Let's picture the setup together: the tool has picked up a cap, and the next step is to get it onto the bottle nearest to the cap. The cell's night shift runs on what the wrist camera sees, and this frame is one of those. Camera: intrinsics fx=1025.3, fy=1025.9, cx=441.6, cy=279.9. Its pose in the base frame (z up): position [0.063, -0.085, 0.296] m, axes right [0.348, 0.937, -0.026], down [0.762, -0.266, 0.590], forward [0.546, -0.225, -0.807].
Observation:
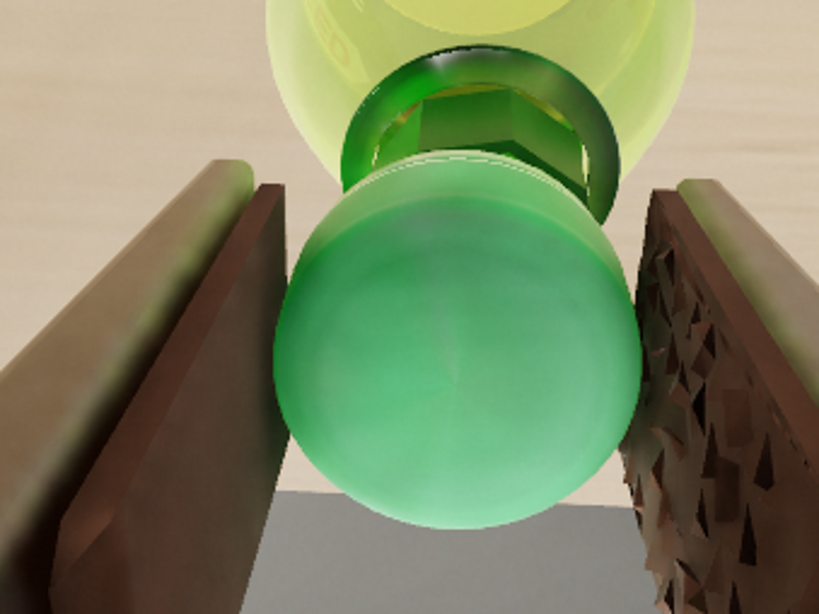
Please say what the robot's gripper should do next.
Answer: Swing the cap's rear end 13.0 degrees farther from the camera, pivoting on its leading end. Move the cap 2.1 mm right and 3.4 mm farther from the camera. Then slide it straight on.

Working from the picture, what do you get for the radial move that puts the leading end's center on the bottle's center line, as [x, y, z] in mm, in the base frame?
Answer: [3.9, 0.9, 0.0]

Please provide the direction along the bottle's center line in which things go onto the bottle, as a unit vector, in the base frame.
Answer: [0.00, 0.00, -1.00]

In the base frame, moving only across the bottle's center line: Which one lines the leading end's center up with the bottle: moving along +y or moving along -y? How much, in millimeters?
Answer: +y, 0.9 mm

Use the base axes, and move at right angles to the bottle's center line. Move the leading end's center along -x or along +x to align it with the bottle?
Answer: +x

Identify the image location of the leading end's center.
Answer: (458, 303)

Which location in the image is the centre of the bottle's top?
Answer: (480, 241)

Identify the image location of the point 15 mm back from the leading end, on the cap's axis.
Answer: (456, 383)

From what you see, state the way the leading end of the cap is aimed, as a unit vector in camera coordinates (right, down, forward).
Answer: [0.03, -0.39, 0.92]

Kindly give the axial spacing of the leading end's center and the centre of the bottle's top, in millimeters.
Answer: 15.1 mm

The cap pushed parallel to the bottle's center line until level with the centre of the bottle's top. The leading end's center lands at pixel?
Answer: (460, 214)
